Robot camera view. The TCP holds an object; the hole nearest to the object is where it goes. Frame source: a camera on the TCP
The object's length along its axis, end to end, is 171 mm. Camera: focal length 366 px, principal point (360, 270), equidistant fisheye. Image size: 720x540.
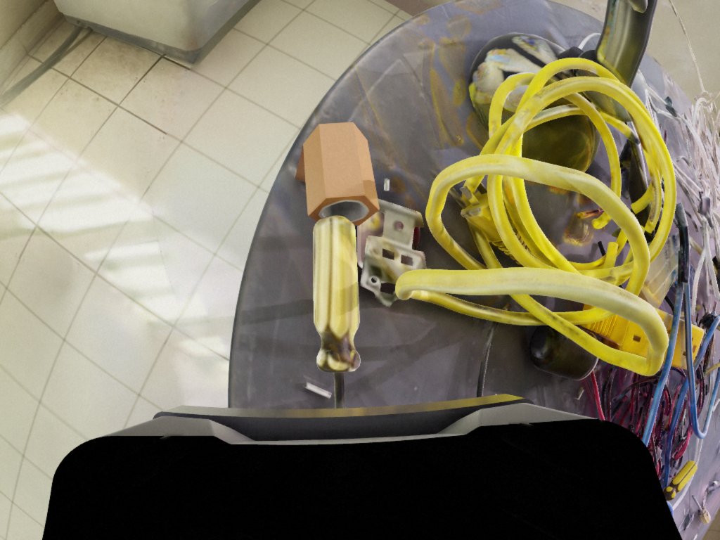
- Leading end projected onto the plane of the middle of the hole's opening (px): (333, 213)
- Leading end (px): (334, 219)
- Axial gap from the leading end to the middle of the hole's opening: 3 mm
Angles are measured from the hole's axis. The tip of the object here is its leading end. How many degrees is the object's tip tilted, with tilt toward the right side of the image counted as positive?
4°
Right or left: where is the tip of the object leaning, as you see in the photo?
right
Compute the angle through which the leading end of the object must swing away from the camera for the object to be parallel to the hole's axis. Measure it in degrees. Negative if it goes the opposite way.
1
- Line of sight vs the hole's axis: 61°
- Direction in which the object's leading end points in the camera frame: [-0.05, -0.95, 0.32]
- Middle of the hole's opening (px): (344, 212)
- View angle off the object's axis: 63°
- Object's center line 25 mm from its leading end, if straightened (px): (340, 273)
